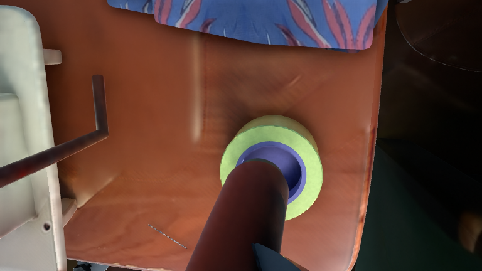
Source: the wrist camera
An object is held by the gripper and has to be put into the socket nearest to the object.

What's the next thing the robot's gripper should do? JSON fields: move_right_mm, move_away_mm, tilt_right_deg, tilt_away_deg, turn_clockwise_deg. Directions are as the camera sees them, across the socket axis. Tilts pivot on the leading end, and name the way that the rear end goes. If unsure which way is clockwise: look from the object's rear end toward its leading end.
{"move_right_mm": 5.5, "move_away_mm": -2.3, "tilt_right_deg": 0, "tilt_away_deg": 1, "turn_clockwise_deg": 0}
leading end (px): (258, 183)
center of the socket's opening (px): (269, 175)
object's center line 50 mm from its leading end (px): (245, 224)
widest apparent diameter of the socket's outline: 63 px
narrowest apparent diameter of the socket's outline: 58 px
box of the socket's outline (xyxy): [238, 145, 301, 204]
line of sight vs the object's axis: 22°
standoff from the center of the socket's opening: 11.7 mm
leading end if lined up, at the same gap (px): (268, 182)
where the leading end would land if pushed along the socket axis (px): (260, 176)
